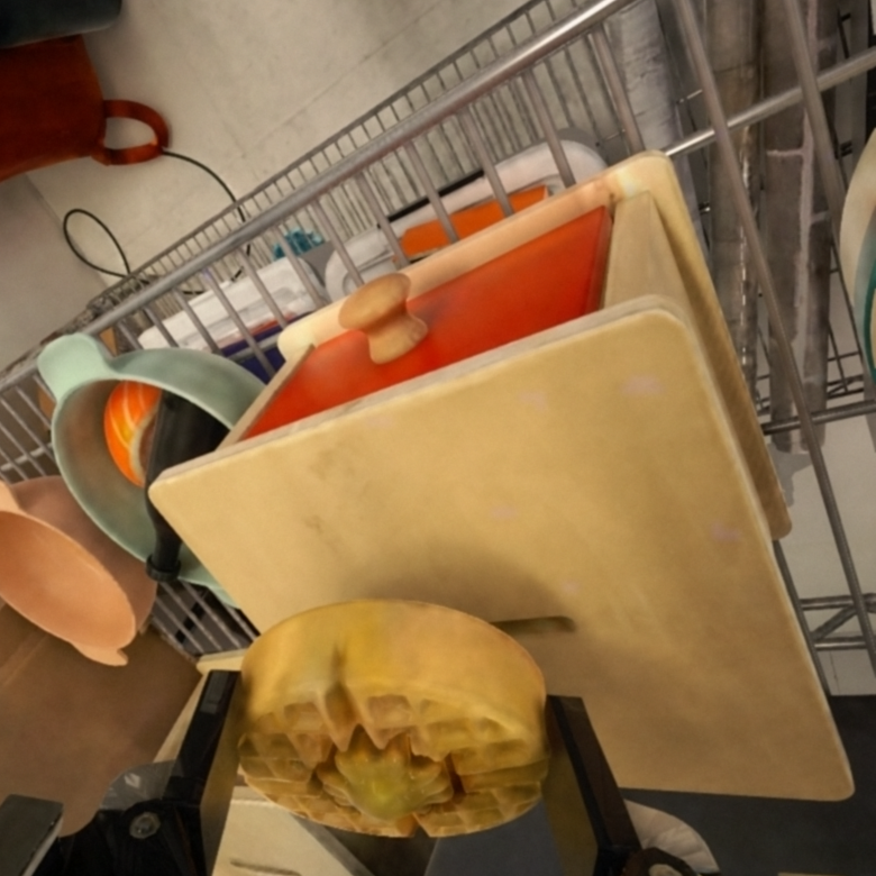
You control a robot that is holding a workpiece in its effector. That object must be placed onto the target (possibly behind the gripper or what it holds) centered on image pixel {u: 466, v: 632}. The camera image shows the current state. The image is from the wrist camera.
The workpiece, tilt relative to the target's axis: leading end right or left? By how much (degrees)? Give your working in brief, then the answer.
Leading end at [387, 686]
30 mm back along its center line: [384, 810]
If it were straight, that would be at [348, 802]
The difference has a component of 36.9 px right
At about 4.79 px/mm, that's 36.9 / 4.79 = 7.7 mm
Its rear end leans asin(7.7 / 30) = 15° that way, so its leading end points left
Answer: Left, 15°
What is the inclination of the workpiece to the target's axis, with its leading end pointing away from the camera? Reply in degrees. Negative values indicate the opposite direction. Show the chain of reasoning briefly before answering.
If it were straight, the workpiece would be seen about 59° from end-on
It's seen about 58° from end-on
Its rear end leans 59 - 58 = 1° toward the camera, so its leading end points away from the camera
Answer: 1
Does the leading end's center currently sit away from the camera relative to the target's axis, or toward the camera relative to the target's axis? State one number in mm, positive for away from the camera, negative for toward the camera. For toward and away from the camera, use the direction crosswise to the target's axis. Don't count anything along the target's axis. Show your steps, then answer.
Leading end at [387, 686], target at [466, 632]
Gap along the axis ≈ 28.9 mm
Pushed straight on, it lands at [416, 600]
Its miss has a component of 14.9 px toward the camera
Scale that way ≈ 2.22 px/mm
Offset = 14.9 / 2.22 = 6.7 mm
Answer: -6.7
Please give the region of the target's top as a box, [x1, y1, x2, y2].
[136, 297, 862, 804]
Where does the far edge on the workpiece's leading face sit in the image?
[372, 755]
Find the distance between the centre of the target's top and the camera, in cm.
19.4 cm
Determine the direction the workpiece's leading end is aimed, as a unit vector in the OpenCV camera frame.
[0.12, -0.65, 0.75]
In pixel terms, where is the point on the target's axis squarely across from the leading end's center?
[443, 722]
